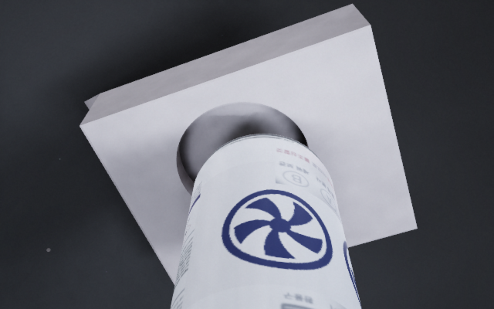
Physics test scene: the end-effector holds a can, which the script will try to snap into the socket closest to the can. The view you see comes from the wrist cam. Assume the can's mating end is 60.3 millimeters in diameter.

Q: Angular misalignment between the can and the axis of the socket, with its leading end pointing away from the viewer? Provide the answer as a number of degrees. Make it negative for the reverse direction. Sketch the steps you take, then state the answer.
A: If it were straight, the can would be seen about 35° from end-on
It's seen about 36° from end-on
Its rear end leans 36 - 35 = 1° away from the viewer, so its leading end points toward the viewer
Final answer: -1
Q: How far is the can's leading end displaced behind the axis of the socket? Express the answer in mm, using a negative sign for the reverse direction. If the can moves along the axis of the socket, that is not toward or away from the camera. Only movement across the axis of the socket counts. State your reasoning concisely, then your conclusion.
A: Leading end at (263, 191), socket at (243, 163)
Gap along the axis ≈ 14.3 mm
Pushed straight in, it lands at (261, 173)
Its miss has a component of 10.8 px away from the viewer
Scale that way ≈ 1.84 px/mm
Offset = 10.8 / 1.84 = 5.9 mm
Final answer: +5.9
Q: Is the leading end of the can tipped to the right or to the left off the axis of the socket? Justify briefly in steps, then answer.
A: Leading end at (263, 191)
50 mm back along its center line: (264, 274)
If it were straight, that would be at (268, 272)
The difference has a component of 4.3 px to the left
At about 2.85 px/mm, that's 4.3 / 2.85 = 1.5 mm
Its rear end leans asin(1.5 / 50) = 2° that way, so its leading end points to the right
Final answer: Right
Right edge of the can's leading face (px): (329, 189)
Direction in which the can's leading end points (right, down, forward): [0.02, -0.52, 0.85]
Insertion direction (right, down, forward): [-0.01, -0.50, 0.86]
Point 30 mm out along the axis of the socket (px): (243, 201)
